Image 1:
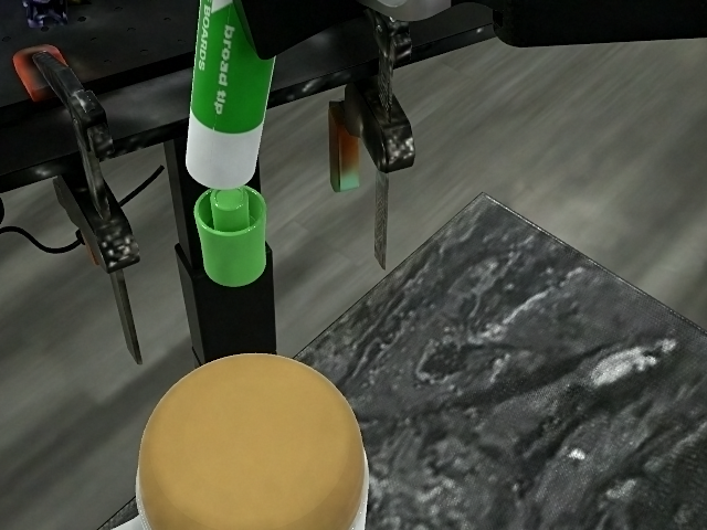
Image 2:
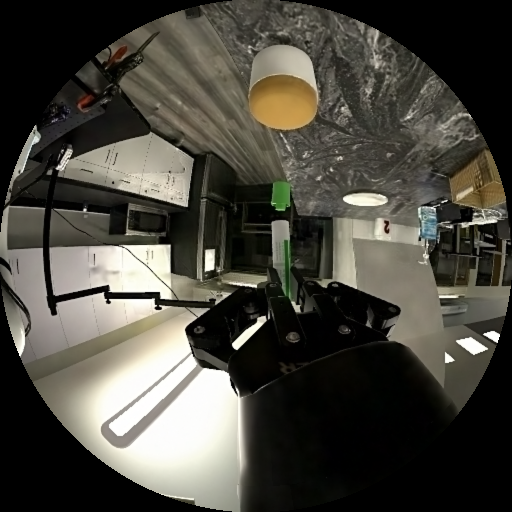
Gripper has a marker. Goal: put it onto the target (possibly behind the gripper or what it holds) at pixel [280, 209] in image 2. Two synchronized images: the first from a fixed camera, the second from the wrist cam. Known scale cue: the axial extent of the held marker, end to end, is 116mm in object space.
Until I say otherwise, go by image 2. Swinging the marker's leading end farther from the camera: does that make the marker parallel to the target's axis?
no

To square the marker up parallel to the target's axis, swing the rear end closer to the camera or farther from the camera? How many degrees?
farther, 7 degrees

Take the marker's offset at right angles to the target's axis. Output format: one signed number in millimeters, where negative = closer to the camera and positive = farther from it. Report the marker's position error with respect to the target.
2.0

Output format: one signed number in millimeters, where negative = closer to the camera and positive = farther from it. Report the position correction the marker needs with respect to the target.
-2.0

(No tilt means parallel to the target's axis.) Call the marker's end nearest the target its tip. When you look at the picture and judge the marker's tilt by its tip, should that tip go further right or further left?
The tip should go further right.

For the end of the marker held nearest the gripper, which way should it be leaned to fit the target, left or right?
left
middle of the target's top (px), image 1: (229, 195)
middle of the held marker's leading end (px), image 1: (220, 166)
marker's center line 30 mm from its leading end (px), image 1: (233, 70)
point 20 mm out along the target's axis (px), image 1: (224, 137)
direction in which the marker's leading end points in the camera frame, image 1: [-0.20, 0.63, 0.75]
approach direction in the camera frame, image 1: [-0.05, 0.64, 0.77]
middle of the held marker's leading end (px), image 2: (280, 222)
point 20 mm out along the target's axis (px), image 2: (279, 230)
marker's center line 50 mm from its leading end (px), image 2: (282, 273)
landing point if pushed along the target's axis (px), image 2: (280, 210)
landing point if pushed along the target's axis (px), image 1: (223, 199)
